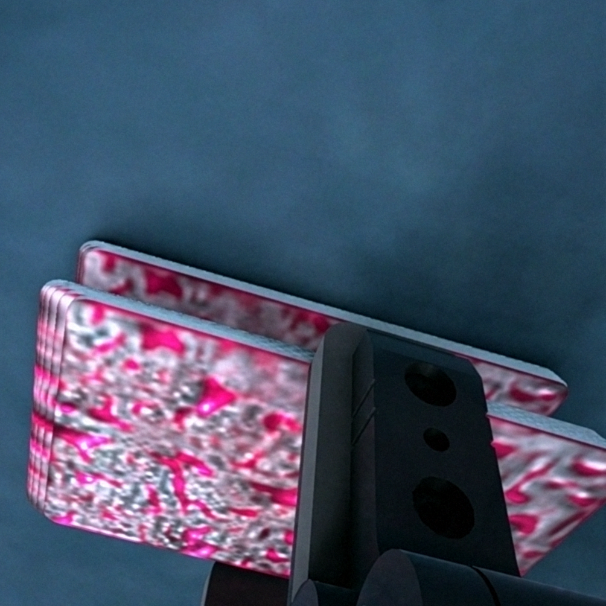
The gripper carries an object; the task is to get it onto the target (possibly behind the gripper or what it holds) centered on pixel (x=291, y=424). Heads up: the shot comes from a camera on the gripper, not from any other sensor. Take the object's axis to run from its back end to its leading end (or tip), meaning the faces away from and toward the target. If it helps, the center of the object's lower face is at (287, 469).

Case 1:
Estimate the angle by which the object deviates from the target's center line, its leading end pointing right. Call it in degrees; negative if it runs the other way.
0
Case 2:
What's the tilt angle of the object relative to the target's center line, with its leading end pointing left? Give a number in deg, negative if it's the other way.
0
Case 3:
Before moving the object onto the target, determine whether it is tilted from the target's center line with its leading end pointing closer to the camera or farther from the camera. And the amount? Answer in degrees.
0°
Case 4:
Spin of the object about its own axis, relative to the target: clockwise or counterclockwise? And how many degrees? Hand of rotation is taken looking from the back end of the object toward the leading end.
0°
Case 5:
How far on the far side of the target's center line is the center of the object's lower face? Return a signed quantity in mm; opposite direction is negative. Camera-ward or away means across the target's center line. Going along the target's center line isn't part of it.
-5
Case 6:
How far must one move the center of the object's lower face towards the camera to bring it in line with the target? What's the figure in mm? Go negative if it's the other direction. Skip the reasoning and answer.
-5
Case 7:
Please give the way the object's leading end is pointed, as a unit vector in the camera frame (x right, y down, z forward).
[0.09, -0.63, 0.77]
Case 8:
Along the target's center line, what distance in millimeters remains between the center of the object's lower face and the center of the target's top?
14 mm
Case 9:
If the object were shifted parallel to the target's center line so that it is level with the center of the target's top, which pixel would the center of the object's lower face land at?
(293, 406)
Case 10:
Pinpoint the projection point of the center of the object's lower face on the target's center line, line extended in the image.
(284, 487)
